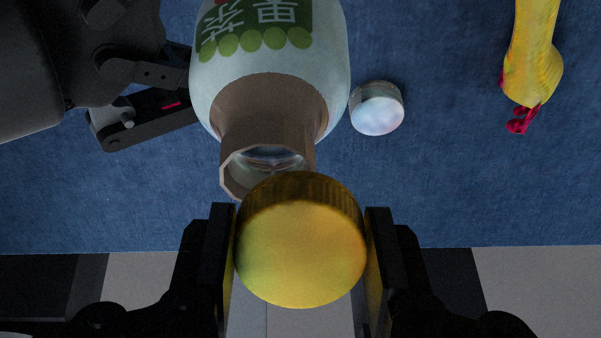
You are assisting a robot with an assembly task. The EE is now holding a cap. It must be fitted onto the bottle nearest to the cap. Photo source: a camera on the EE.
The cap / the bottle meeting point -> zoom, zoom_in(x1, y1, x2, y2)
zoom_in(140, 20, 430, 310)
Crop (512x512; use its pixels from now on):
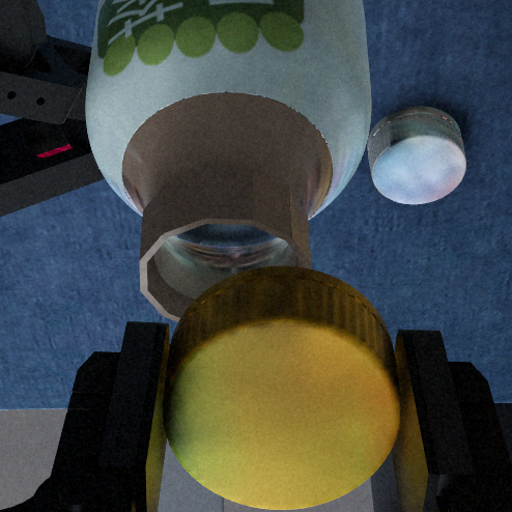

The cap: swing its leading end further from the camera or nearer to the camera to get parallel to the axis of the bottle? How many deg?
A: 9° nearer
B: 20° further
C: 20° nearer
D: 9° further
C

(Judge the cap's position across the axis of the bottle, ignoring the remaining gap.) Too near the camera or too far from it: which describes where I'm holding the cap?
Too near the camera.

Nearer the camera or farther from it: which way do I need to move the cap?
Farther from it.

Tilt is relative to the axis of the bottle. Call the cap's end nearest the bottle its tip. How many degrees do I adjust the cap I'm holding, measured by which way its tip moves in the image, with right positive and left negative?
-2°

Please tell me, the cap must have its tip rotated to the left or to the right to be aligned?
To the left.

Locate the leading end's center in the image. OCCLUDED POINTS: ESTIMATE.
[281, 363]

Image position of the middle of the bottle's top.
[225, 278]

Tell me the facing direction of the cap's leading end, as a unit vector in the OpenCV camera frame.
[-0.01, -0.47, 0.88]

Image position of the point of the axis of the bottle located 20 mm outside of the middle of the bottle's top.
[225, 361]

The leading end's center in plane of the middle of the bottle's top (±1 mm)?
no

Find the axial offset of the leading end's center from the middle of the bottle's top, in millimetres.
25 mm

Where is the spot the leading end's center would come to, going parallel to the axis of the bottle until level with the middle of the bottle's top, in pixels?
[276, 256]
